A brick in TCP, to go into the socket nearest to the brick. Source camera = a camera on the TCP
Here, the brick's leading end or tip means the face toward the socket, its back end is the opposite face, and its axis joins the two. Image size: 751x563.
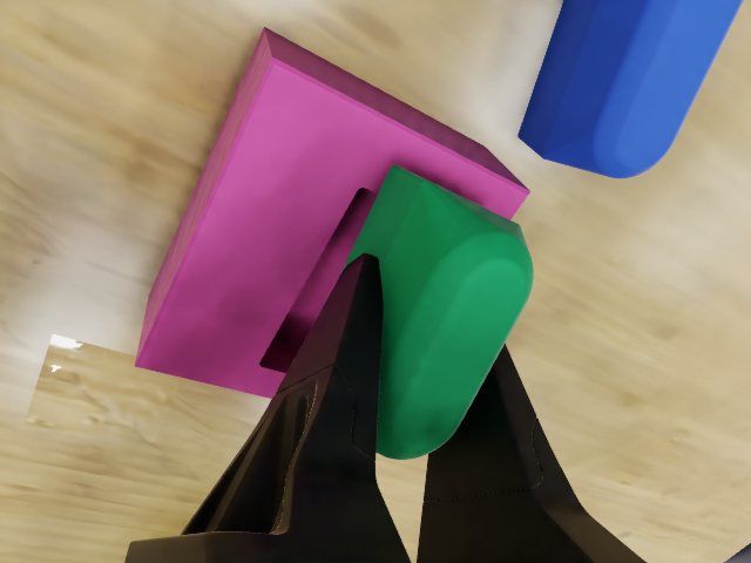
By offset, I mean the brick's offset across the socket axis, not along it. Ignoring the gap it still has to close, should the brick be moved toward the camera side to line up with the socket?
No

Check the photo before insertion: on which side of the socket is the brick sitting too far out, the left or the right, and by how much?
The right, 10 mm

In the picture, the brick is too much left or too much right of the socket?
Too much right

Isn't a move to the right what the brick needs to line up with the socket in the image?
No

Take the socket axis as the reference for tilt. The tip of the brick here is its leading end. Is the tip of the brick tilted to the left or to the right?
The tip is tilted to the left.

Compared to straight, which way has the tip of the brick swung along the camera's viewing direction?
Away from the camera

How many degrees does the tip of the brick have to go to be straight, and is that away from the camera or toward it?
8°, toward the camera

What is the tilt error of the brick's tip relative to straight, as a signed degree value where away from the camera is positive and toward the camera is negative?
+8°
